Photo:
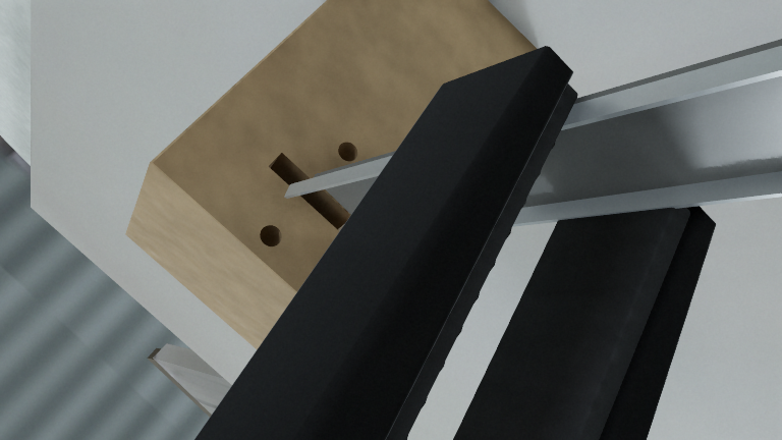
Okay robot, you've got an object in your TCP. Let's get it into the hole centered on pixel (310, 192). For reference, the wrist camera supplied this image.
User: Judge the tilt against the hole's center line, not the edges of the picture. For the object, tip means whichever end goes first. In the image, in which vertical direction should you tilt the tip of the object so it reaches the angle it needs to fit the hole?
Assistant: Down
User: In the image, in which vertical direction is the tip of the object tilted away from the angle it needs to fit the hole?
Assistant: Up
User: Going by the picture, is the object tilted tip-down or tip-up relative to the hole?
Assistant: tip-up
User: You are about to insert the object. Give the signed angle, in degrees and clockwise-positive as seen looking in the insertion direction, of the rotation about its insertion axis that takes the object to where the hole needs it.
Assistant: +17°
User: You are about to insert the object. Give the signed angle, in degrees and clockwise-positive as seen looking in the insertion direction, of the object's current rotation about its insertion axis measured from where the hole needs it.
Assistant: -17°
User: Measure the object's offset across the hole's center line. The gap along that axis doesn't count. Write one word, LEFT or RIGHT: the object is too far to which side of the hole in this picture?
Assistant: RIGHT
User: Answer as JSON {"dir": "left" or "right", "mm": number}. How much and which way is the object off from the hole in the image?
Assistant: {"dir": "right", "mm": 1.9}
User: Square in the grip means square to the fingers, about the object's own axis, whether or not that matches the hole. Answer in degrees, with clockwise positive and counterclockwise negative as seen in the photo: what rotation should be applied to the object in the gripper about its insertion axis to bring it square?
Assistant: +6°
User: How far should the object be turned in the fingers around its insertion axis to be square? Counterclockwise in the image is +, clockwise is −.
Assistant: -6°
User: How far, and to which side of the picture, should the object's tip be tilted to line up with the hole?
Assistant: 10° to the right
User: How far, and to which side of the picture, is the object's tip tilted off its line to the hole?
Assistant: 10° to the left
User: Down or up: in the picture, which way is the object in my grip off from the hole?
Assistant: down
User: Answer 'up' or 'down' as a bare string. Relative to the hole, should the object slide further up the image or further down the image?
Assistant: up
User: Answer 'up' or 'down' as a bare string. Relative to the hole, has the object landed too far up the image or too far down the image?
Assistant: down
